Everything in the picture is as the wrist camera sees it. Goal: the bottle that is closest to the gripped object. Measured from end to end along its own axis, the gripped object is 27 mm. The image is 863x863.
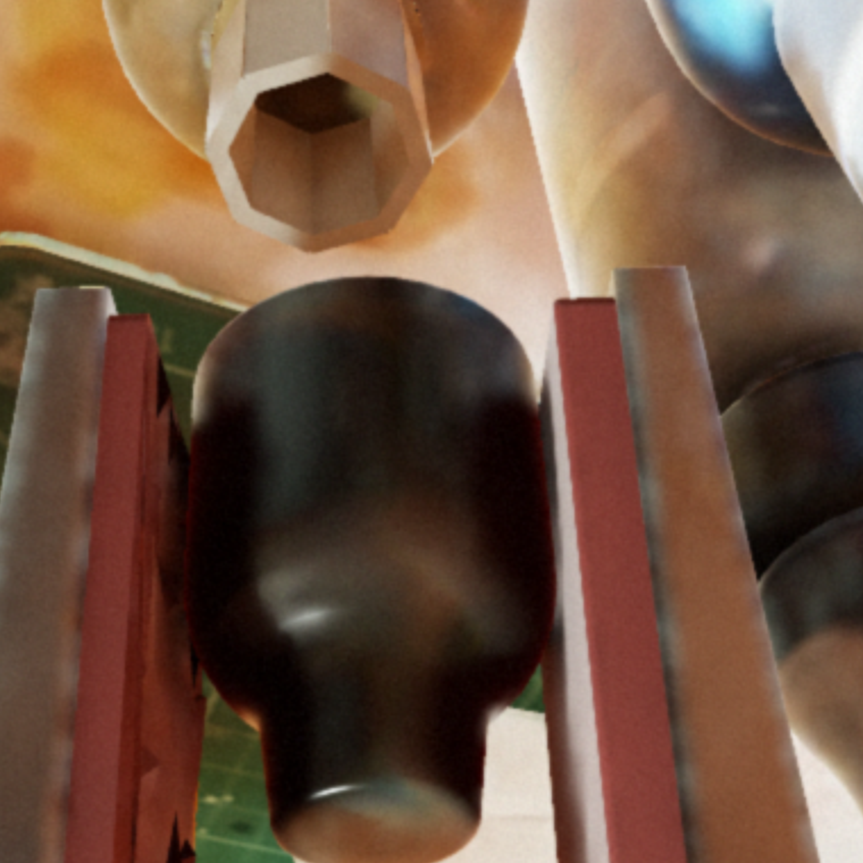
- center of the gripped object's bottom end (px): [364, 394]
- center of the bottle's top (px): [319, 157]
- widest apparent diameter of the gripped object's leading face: 341 px
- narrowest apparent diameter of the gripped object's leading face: 227 px
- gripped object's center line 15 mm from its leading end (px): [371, 615]
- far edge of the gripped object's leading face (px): [366, 498]
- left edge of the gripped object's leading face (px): [194, 398]
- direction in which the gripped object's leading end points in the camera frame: [-0.02, -0.78, 0.62]
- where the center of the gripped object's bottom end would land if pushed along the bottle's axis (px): [355, 203]
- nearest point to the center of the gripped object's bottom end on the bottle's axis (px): [322, 345]
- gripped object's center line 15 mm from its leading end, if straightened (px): [373, 581]

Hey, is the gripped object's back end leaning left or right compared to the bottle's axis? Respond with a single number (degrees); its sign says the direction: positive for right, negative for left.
-1

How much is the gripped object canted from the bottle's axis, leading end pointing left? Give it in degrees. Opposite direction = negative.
-1

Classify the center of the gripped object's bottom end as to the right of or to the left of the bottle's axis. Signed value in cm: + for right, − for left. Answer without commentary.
0.23

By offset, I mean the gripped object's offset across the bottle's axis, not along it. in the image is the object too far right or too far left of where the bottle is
too far right

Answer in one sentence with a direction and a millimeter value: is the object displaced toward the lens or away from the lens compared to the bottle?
It is displaced 3.6 mm away from the lens.

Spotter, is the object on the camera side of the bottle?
No

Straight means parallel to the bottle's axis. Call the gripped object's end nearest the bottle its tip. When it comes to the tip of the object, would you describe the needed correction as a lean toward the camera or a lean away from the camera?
Away

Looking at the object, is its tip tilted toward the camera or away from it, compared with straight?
toward
